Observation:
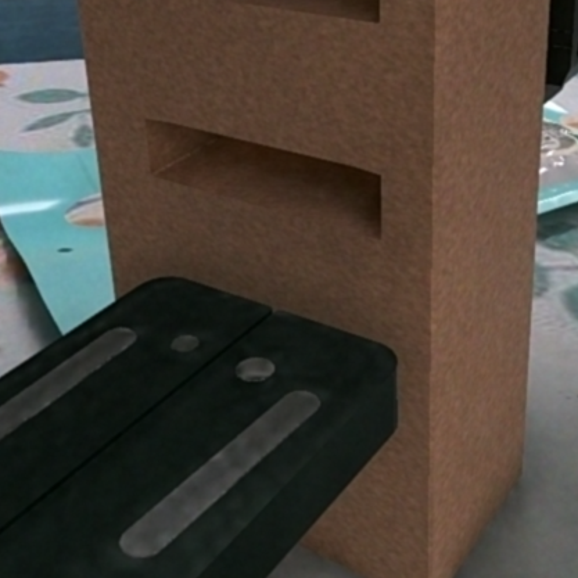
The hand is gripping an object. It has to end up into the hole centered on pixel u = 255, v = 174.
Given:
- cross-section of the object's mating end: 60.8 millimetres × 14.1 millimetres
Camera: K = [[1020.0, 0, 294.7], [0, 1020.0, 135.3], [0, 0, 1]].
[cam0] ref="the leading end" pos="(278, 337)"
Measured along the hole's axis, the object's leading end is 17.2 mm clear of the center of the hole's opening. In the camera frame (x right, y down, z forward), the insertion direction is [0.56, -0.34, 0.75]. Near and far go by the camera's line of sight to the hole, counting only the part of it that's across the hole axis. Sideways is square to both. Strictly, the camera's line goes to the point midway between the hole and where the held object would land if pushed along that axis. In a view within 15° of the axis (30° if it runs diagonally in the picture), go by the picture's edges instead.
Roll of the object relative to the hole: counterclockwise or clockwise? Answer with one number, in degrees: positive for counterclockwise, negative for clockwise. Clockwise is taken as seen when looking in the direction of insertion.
1

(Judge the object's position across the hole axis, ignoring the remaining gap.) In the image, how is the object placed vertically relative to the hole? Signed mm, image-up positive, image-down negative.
-29.9 mm

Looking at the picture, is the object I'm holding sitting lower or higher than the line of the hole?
lower
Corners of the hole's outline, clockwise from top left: (144, 116), (381, 172), (381, 240), (150, 175)
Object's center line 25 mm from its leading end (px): (199, 404)
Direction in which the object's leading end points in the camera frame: [0.57, -0.34, 0.75]
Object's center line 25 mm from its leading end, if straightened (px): (199, 404)
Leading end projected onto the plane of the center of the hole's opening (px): (324, 297)
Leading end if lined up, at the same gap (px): (204, 206)
